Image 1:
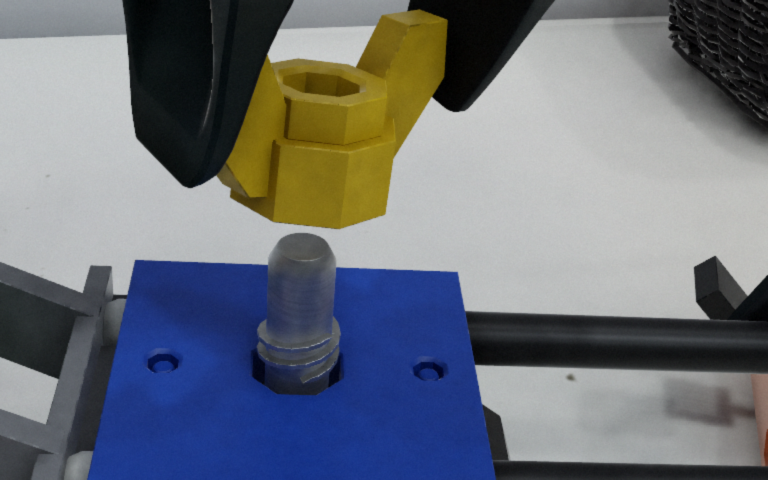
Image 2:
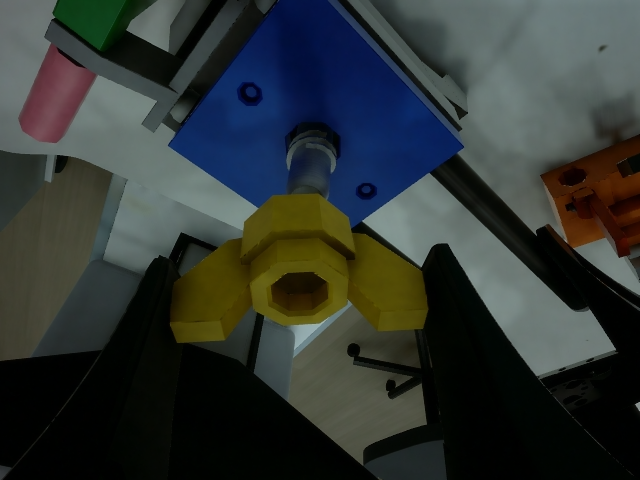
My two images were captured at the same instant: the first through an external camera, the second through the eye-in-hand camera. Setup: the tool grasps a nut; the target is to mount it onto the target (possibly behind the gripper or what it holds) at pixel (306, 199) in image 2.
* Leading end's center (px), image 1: [308, 195]
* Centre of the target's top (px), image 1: [302, 245]
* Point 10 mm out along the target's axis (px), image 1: [304, 209]
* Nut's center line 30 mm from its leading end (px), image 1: [323, 66]
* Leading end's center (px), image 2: [297, 234]
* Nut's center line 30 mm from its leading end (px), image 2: [300, 303]
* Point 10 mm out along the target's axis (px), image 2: [304, 217]
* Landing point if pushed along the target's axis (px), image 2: [301, 205]
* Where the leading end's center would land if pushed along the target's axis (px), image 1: [305, 254]
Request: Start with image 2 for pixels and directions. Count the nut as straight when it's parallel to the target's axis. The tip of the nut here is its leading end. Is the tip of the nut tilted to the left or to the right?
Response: The tip is tilted to the left.
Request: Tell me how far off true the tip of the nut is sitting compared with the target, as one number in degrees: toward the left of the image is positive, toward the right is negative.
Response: 7.0°
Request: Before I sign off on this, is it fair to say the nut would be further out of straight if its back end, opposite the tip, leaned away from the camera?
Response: No
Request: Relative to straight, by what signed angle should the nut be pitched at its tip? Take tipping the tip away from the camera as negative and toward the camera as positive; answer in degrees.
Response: +3.8°
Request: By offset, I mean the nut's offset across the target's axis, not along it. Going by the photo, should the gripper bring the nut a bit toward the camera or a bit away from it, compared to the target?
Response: A bit toward the camera, 3.2 mm.
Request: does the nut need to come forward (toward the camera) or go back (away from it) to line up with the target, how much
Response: forward, 3.2 mm
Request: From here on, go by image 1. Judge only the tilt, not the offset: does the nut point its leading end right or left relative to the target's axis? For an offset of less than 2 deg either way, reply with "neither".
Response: Left
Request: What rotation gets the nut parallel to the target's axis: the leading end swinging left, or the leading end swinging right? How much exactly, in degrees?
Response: Right, 3.3 deg
